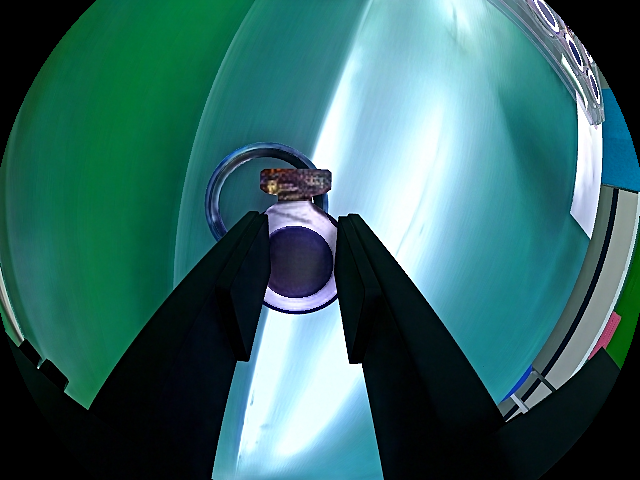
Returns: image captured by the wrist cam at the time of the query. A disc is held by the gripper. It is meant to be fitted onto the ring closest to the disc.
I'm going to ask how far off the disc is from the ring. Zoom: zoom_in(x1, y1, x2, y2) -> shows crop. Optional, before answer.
zoom_in(130, 100, 410, 380)
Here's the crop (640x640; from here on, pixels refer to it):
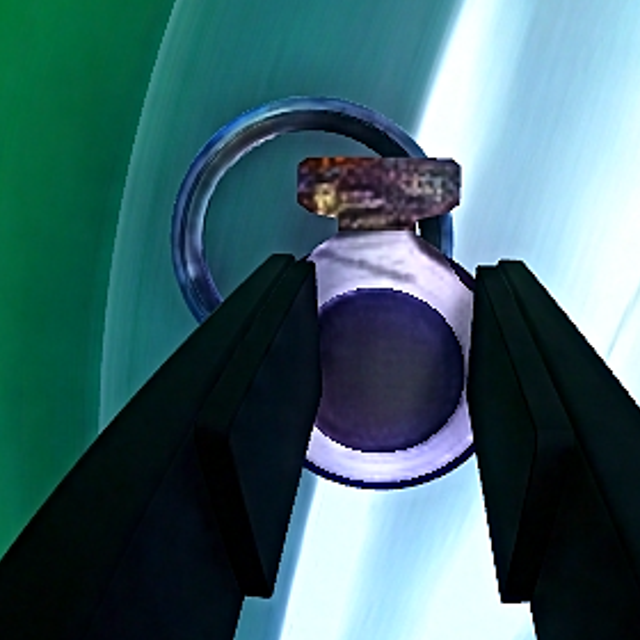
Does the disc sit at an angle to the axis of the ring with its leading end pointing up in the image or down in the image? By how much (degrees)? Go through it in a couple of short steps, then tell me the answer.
Leading end at (377, 329)
10 mm back along its center line: (373, 347)
If it were straight, that would be at (378, 349)
The difference has a component of 2.6 px up in the image
At about 6.64 px/mm, that's 2.6 / 6.64 = 0.4 mm
Its back end leans asin(0.4 / 10) = 2° that way, so its leading end points down in the image
So: 2° down
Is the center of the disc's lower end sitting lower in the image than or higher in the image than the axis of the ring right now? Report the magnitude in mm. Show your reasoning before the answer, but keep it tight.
Leading end at (377, 329), ring at (306, 244)
Gap along the axis ≈ 5.2 mm
Pushed straight on, it lands at (376, 320)
Its miss has a component of 78.2 px down in the image
Scale that way ≈ 5.86 px/mm
Offset = 78.2 / 5.86 = 13.3 mm
So: 13.3 mm lower
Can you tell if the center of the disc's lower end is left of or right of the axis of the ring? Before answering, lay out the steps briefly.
Leading end at (377, 329), ring at (306, 244)
Gap along the axis ≈ 5.2 mm
Pushed straight on, it lands at (376, 320)
Its miss has a component of 67.8 px right
Scale that way ≈ 5.95 px/mm
Offset = 67.8 / 5.95 = 11.4 mm
So: right
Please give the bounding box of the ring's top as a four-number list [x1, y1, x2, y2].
[168, 96, 454, 383]
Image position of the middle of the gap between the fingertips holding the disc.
(394, 331)
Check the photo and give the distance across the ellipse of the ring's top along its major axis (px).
287
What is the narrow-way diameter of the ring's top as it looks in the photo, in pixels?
282
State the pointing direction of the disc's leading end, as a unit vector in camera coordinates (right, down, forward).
[-0.05, -0.24, 0.97]
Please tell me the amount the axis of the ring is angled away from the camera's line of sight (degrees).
10
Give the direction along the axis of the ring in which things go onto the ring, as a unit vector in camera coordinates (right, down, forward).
[-0.12, -0.27, 0.95]
